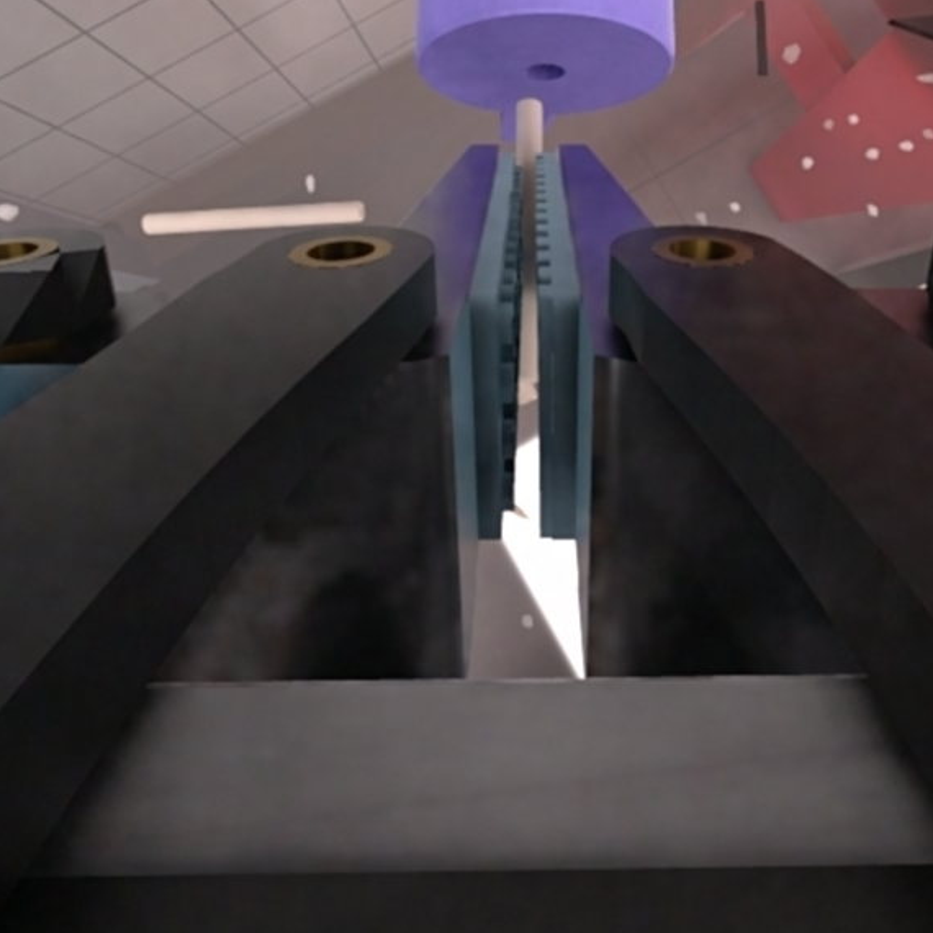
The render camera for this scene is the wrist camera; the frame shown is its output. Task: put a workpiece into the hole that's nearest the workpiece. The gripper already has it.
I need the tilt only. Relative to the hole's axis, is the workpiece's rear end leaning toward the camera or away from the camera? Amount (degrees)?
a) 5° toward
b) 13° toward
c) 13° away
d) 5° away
a
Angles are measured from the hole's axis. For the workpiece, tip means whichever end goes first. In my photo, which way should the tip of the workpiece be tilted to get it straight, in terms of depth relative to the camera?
Toward the camera
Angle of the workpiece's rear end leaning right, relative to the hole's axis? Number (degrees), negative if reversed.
0
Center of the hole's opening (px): (545, 72)
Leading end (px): (529, 102)
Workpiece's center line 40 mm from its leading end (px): (530, 342)
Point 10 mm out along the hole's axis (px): (545, 130)
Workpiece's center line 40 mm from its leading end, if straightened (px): (530, 344)
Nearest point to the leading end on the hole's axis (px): (545, 101)
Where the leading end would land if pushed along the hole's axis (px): (529, 72)
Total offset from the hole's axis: 2.6 mm
